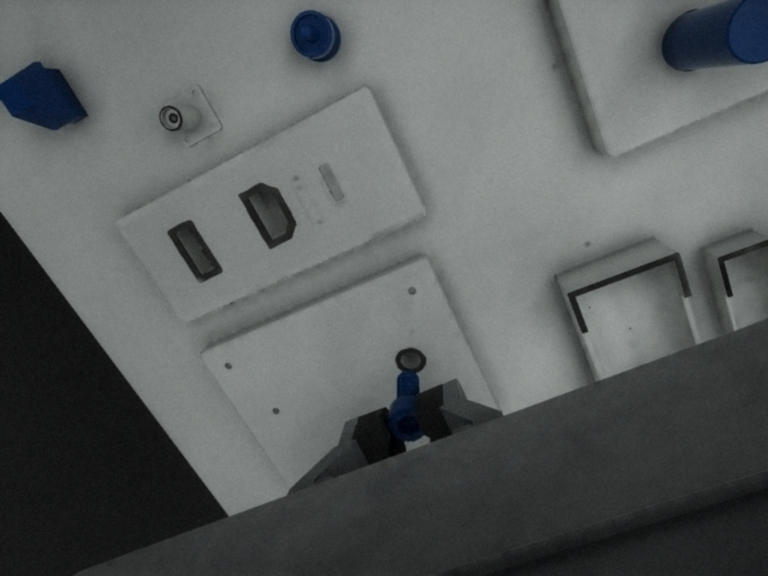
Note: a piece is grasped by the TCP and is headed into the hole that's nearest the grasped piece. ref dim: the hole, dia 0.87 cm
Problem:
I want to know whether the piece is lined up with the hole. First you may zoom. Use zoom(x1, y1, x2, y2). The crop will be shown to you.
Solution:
zoom(310, 290, 480, 460)
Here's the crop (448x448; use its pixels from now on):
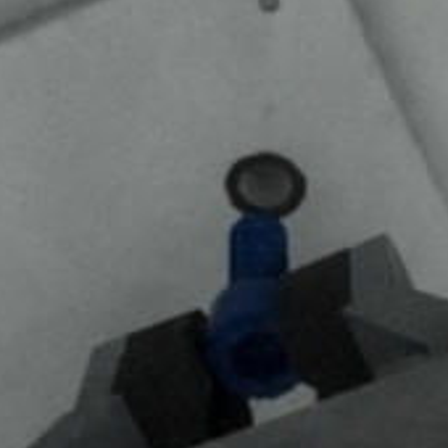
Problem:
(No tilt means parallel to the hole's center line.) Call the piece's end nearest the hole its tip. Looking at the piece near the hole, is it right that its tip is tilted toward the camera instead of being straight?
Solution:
No
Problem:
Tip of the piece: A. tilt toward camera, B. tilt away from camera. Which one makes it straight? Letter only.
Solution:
A
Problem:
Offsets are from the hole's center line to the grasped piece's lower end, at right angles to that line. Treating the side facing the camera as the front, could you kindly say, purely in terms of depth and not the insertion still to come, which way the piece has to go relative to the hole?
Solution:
Toward the back
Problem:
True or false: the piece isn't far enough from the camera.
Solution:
True
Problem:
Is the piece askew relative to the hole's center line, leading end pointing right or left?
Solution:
Left
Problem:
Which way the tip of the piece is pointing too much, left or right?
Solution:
It points too much to the left.
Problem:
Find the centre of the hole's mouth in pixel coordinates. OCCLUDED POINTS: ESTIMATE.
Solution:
(265, 187)
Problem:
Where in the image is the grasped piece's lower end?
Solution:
(258, 236)
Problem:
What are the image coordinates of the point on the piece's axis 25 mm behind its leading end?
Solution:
(258, 339)
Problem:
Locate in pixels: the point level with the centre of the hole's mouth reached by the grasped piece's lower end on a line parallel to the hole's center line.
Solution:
(265, 160)
